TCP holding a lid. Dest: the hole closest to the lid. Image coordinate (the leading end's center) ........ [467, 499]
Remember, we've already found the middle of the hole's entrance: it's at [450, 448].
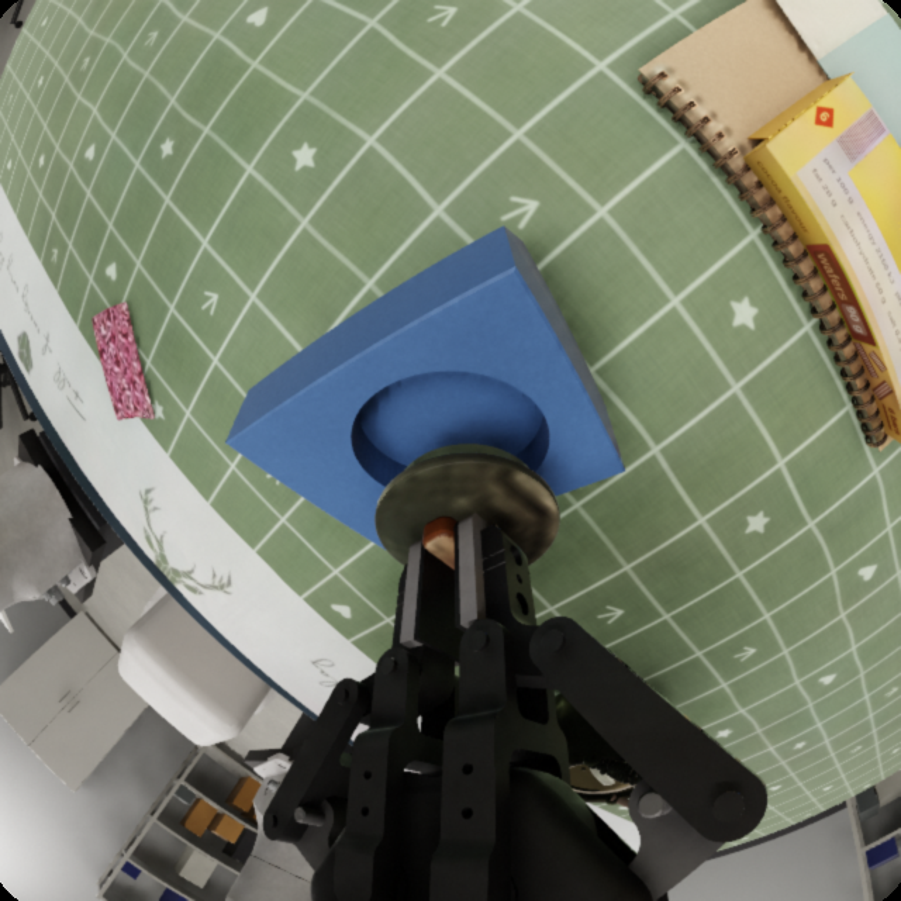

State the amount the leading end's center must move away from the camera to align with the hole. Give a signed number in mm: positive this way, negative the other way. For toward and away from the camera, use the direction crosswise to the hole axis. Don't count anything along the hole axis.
-18.3

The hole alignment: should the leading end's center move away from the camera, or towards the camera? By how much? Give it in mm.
towards, 18.3 mm

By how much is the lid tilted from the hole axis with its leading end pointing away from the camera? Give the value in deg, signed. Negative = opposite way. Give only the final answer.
11

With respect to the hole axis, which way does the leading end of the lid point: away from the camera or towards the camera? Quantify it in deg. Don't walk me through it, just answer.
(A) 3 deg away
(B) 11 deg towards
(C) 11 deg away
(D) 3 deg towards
C
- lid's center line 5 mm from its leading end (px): [467, 510]
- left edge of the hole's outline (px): [352, 449]
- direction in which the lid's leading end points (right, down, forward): [0.02, -0.63, 0.78]
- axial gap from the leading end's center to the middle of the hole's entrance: 7.3 mm
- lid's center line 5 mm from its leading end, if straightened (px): [467, 512]
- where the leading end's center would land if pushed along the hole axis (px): [466, 482]
